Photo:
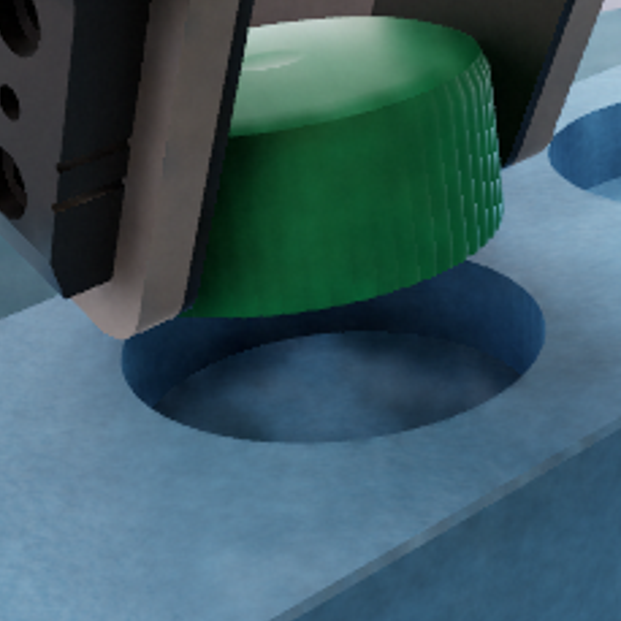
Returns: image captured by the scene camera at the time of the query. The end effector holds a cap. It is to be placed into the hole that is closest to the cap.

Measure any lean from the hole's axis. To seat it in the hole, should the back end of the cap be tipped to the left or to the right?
right
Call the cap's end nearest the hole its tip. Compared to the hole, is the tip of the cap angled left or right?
Right.
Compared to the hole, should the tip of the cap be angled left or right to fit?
Left.
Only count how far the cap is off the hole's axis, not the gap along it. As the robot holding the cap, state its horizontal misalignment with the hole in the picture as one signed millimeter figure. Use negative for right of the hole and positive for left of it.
+3 mm
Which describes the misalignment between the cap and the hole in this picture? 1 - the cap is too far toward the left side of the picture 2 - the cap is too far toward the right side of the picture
1
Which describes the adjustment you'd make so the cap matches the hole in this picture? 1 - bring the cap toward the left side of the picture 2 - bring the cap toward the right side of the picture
2
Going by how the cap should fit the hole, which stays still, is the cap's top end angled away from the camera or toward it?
The top end is angled 4 degrees away from the camera.
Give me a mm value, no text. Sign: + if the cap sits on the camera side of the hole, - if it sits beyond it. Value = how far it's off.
-3
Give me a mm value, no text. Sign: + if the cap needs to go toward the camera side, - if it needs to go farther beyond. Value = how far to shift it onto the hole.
3
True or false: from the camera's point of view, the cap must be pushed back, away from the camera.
False
